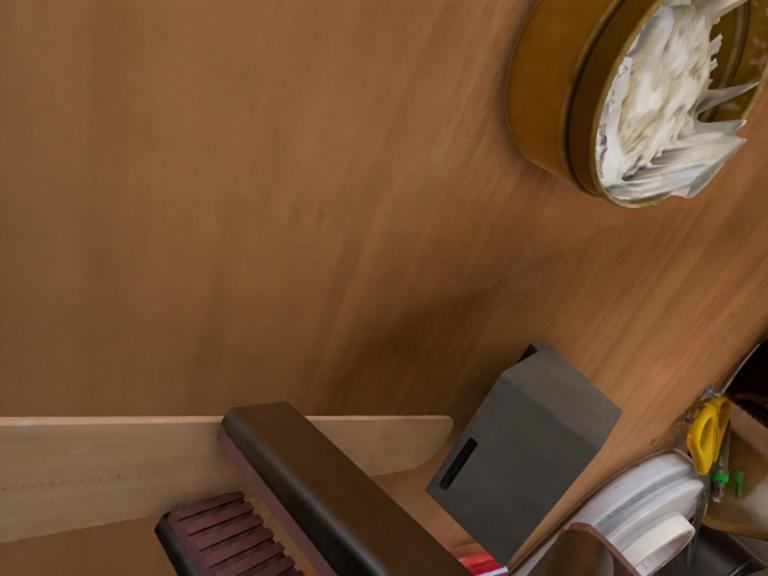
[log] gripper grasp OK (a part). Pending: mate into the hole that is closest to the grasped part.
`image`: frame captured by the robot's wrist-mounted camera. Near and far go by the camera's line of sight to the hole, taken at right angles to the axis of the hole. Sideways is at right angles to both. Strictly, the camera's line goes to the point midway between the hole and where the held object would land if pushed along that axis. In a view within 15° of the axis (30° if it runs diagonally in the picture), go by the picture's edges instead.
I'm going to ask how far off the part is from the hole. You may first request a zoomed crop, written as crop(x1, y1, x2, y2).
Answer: crop(300, 326, 550, 576)
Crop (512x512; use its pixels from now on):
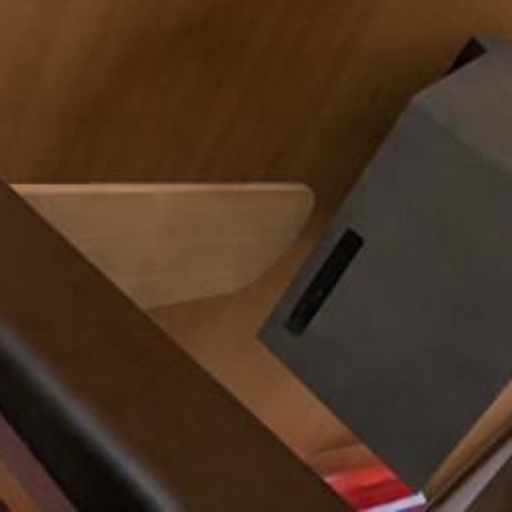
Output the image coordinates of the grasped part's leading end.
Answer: [292, 236]
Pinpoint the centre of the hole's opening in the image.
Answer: [322, 284]
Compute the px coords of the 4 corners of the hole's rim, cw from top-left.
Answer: [348, 225], [365, 240], [297, 340], [282, 325]
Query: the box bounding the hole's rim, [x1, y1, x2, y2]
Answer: [282, 225, 365, 340]
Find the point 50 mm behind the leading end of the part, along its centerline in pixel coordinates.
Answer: [151, 249]
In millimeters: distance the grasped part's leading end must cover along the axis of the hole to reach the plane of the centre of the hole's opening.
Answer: 1.9 mm
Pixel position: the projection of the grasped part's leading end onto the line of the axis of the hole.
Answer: [318, 288]
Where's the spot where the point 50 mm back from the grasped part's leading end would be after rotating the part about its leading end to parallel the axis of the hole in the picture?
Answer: [143, 343]
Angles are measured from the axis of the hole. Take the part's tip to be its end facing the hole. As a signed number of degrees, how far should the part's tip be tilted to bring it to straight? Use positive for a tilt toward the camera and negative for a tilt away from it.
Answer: +12°
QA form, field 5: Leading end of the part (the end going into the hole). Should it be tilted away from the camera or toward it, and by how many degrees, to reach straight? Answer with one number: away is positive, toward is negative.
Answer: -12°
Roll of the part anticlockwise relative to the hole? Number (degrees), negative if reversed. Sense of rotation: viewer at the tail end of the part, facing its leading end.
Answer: 1
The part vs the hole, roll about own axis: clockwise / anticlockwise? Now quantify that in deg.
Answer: anticlockwise, 1°
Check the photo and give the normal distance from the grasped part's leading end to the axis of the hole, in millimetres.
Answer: 10.9 mm
